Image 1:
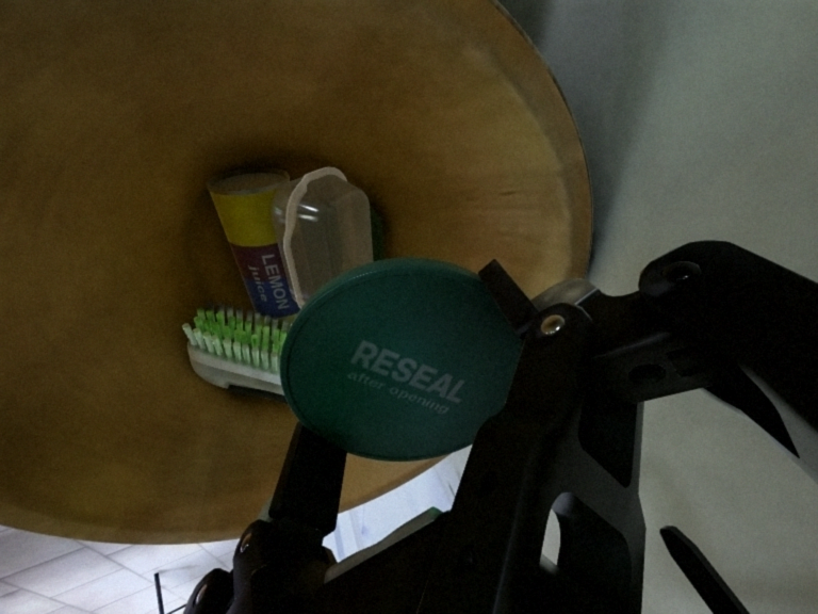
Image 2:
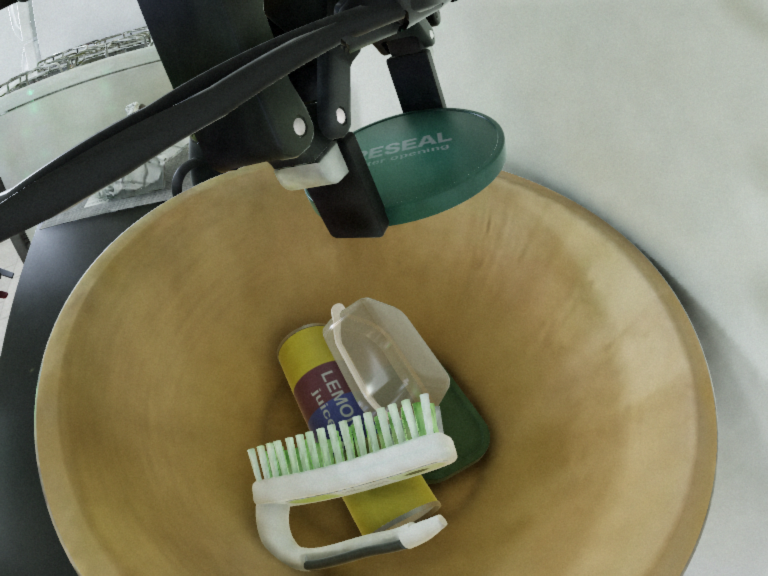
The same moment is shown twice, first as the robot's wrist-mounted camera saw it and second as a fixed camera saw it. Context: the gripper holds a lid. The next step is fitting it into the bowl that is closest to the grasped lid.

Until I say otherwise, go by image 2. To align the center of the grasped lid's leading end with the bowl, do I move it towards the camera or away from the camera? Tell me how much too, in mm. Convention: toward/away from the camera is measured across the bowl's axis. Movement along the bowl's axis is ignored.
37 mm towards
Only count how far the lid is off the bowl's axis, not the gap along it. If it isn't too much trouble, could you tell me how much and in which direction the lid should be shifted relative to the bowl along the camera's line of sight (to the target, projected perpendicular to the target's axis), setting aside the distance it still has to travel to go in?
37 mm toward the camera
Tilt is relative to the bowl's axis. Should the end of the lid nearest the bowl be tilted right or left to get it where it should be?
left
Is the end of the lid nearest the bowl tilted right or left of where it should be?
right
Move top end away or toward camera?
away
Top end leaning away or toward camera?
toward
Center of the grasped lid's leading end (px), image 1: x=407, y=369
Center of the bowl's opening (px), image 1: x=338, y=363
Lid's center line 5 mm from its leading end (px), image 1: x=408, y=378
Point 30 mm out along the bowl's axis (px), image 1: x=353, y=410
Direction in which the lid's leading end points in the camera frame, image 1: [-0.06, -0.49, 0.87]
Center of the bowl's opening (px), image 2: x=391, y=296
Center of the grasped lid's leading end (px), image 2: x=404, y=163
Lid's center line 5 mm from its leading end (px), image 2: x=401, y=153
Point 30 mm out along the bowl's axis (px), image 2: x=396, y=238
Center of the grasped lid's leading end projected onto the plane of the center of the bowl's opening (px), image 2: x=397, y=243
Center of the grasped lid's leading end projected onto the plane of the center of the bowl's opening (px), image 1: x=372, y=304
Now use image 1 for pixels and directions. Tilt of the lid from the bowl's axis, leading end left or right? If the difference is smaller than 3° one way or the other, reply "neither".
Right
